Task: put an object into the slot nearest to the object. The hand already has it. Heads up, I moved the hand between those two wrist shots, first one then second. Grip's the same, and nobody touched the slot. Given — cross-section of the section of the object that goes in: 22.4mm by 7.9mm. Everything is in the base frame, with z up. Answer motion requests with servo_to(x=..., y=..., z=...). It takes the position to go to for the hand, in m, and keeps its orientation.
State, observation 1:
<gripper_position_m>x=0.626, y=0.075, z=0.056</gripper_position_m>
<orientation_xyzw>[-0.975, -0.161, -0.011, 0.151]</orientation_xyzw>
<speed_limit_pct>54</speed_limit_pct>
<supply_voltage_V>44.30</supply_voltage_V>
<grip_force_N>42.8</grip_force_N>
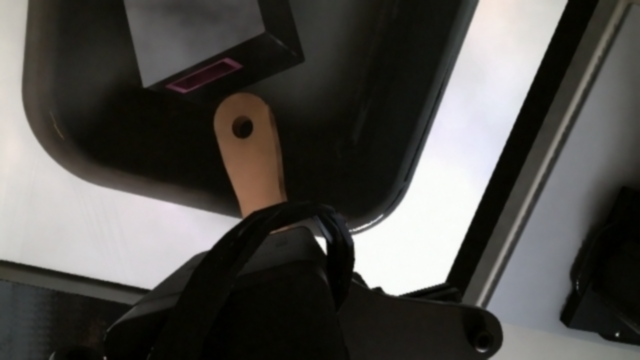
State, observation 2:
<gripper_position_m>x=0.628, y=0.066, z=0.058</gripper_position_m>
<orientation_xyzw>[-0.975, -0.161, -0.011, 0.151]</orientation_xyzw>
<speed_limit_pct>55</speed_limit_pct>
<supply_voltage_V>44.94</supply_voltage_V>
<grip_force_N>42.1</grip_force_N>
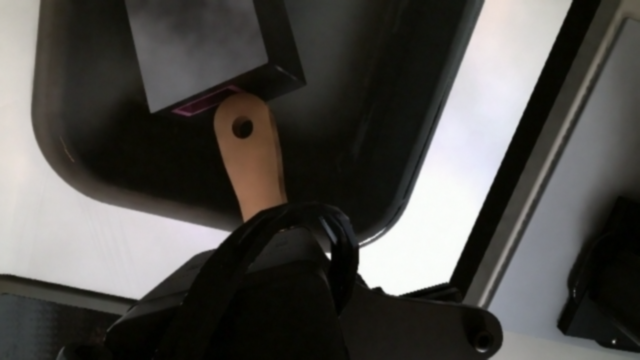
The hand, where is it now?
x=0.628, y=0.066, z=0.058

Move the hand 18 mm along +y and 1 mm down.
servo_to(x=0.628, y=0.084, z=0.057)

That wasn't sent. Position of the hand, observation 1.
x=0.626, y=0.075, z=0.056
